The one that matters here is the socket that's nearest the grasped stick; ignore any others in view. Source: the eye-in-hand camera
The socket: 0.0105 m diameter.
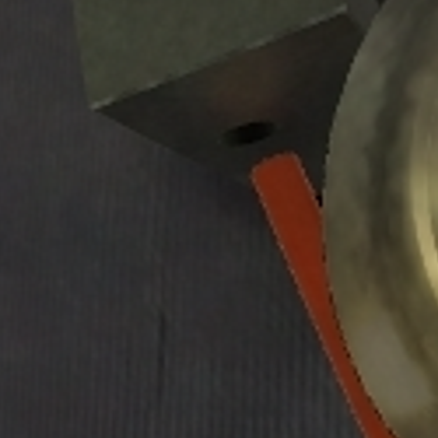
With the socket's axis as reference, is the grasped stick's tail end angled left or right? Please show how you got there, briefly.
Leading end at [273, 165]
10 mm back along its center line: [296, 218]
If it were straight, that would be at [289, 222]
The difference has a component of 7.8 px right
At about 6.29 px/mm, that's 7.8 / 6.29 = 1.2 mm
Its tail end leans asin(1.2 / 10) = 7° that way, so its leading end points left
Answer: Right
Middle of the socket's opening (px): [249, 133]
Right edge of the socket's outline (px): [279, 125]
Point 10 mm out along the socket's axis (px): [264, 189]
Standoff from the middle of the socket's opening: 6.4 mm
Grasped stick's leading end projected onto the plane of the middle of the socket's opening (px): [263, 130]
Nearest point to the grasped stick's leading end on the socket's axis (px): [258, 169]
